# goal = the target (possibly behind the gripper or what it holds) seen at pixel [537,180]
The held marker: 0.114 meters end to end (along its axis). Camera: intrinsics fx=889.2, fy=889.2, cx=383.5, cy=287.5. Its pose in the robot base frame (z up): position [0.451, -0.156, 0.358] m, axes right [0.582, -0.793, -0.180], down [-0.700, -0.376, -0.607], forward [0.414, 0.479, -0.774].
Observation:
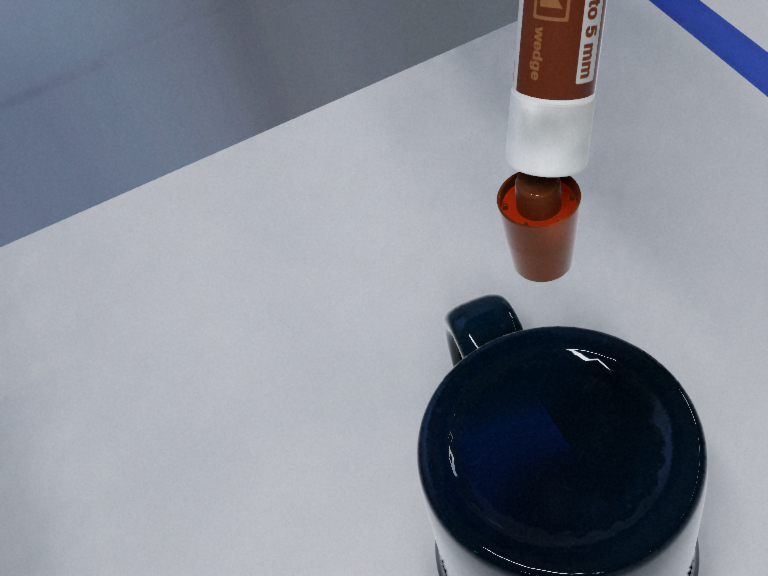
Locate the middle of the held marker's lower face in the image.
(545,161)
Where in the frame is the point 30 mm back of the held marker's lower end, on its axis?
(560,24)
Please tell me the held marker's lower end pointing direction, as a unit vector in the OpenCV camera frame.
[-0.01, 0.86, 0.51]
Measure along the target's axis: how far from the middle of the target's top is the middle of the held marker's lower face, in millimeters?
4 mm
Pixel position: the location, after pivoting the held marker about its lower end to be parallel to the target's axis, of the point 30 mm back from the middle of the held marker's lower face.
(539,51)
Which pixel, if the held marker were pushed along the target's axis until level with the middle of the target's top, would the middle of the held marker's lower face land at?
(546,174)
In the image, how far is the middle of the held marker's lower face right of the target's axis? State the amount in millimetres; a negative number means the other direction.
2
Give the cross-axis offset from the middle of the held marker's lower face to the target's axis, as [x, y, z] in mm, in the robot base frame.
[-2.4, 1.0, 0.0]
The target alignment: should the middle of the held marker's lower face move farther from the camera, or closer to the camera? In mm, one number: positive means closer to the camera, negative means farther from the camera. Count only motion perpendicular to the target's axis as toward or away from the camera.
2
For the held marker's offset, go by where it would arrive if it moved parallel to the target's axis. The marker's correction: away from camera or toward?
Toward the camera.
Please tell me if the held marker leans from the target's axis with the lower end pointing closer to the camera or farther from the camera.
Closer
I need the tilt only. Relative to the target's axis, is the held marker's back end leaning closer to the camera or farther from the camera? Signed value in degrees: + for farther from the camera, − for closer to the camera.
22.1
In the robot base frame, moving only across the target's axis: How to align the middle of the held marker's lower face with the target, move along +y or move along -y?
+y
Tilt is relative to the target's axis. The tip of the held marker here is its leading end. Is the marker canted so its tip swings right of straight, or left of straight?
Left
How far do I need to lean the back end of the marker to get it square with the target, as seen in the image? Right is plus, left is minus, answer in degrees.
-8.6°
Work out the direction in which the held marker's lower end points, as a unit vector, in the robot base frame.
[-0.39, -0.07, -0.92]
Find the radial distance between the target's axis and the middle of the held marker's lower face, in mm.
3 mm
